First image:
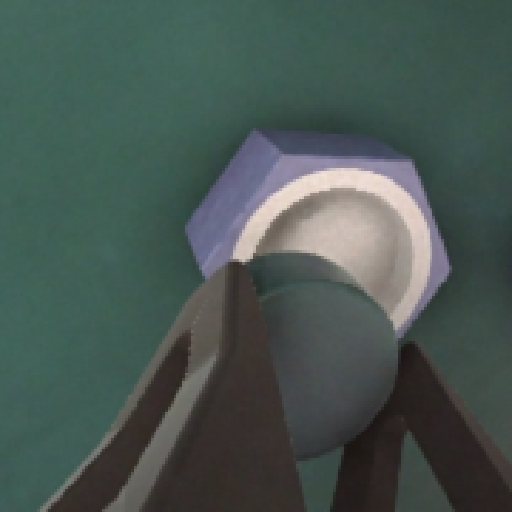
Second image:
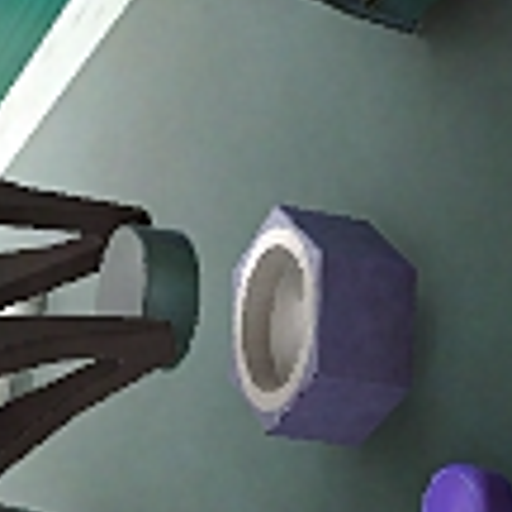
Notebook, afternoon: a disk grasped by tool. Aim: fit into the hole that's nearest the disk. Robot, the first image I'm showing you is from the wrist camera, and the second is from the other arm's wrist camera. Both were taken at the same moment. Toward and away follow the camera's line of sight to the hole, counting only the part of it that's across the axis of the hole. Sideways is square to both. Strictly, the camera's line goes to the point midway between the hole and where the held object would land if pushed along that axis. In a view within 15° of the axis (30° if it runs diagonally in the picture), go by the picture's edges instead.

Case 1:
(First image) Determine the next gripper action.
Shift the disk 1.8 cm right and 0.5 cm up in the image. Then push it straight in.
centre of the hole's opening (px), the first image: (334, 271)
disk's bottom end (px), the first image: (279, 341)
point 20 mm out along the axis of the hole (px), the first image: (366, 308)
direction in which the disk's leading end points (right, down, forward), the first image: [-0.20, -0.16, 0.97]
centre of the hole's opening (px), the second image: (272, 318)
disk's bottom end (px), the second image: (172, 300)
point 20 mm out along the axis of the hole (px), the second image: (203, 308)
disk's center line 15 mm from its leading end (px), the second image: (121, 294)
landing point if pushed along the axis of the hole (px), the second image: (243, 310)
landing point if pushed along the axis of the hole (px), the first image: (255, 297)
